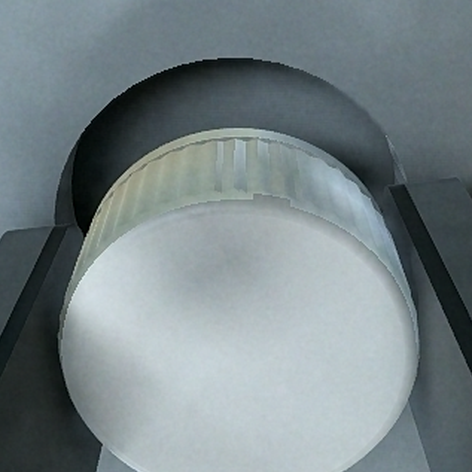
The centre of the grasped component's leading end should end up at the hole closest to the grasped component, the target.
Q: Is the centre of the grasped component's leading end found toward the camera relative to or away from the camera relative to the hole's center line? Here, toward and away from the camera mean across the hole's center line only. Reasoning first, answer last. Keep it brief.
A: Leading end at [238, 273], hole at [232, 233]
Gap along the axis ≈ 2.8 mm
Pushed straight in, it lands at [237, 260]
Its miss has a component of 27.1 px away from the camera
Scale that way ≈ 8.22 px/mm
Offset = 27.1 / 8.22 = 3.3 mm
So: Away
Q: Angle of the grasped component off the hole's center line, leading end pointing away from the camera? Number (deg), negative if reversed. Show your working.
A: If it were straight, the grasped component would be seen about 29° from end-on
It's seen about 29° from end-on
Its tail end leans 29 - 29 = 0°
So: 0
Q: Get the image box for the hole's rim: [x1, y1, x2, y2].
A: [55, 57, 412, 381]
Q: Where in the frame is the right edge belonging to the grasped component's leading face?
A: [392, 273]
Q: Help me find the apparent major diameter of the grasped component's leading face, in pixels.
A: 307 px
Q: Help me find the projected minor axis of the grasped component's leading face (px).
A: 271 px
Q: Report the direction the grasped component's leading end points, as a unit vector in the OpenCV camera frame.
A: [0.03, -0.37, 0.93]
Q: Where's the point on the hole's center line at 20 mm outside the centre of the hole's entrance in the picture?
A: [232, 338]
